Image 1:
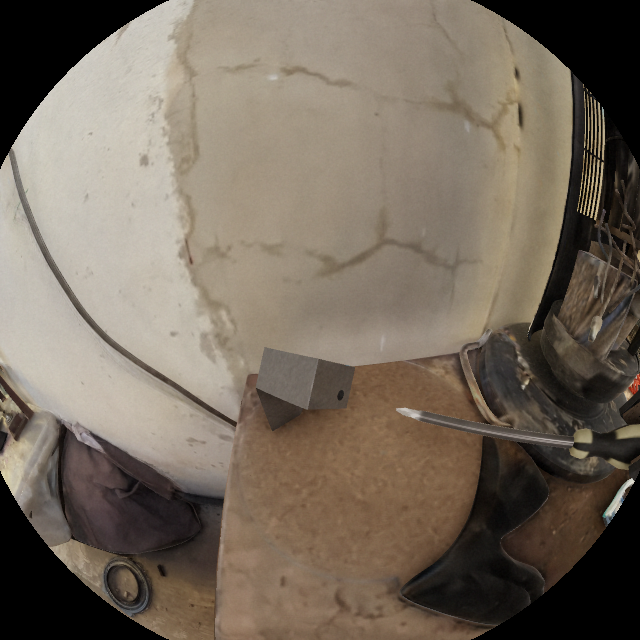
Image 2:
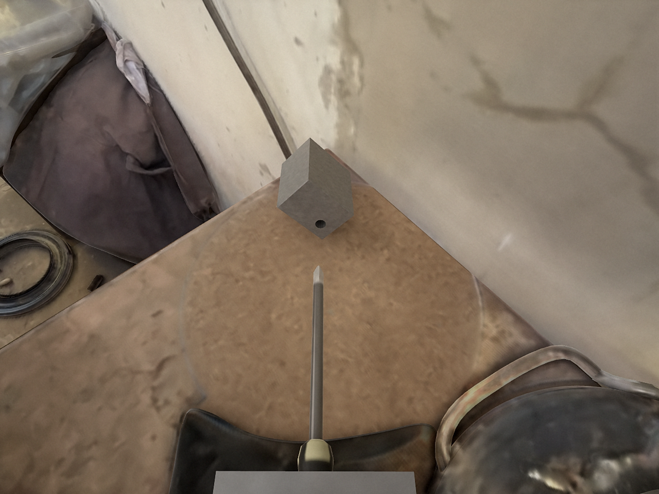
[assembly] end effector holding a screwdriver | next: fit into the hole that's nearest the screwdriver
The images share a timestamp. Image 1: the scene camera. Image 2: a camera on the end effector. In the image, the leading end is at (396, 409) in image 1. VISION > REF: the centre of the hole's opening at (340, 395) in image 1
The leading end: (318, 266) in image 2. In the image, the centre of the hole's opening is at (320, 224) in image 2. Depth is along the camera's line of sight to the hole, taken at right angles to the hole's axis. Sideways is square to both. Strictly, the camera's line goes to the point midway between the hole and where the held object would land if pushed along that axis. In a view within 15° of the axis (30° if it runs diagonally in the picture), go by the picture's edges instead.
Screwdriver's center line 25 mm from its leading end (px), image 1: (442, 421)
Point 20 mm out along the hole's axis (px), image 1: (369, 403)
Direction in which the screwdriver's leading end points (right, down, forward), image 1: [-0.75, -0.08, 0.66]
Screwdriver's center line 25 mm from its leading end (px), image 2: (318, 303)
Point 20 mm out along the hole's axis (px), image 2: (320, 246)
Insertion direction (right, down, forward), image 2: [-0.01, -0.69, 0.73]
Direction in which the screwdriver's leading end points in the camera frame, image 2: [-0.01, -0.71, 0.71]
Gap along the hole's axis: 36.8 mm
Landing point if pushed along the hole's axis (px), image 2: (318, 221)
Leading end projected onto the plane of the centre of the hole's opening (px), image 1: (339, 394)
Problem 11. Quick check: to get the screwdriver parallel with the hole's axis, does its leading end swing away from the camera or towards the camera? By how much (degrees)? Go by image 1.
1° away
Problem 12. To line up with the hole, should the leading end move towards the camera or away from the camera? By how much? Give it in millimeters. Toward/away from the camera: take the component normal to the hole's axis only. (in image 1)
2.0 mm away
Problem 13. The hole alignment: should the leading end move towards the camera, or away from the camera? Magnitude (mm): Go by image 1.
2.0 mm away
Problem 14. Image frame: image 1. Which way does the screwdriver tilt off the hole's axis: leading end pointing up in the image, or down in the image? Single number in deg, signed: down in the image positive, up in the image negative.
-1
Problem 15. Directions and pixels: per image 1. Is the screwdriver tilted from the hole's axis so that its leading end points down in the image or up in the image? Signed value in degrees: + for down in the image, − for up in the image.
-1
